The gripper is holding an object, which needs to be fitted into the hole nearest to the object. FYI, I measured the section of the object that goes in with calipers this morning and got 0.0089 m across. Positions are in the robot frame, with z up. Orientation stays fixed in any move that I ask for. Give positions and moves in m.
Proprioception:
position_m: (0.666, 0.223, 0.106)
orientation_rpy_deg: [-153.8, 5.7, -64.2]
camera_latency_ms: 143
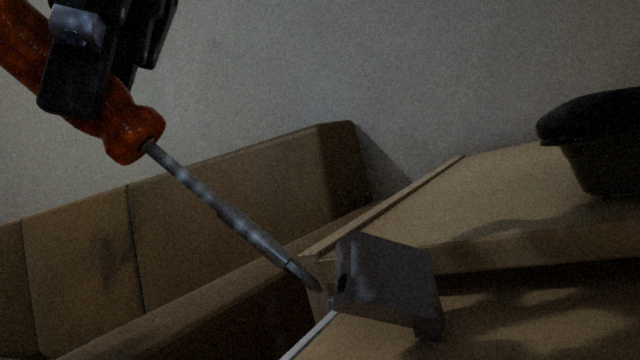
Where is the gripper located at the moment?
(0.666, 0.223, 0.106)
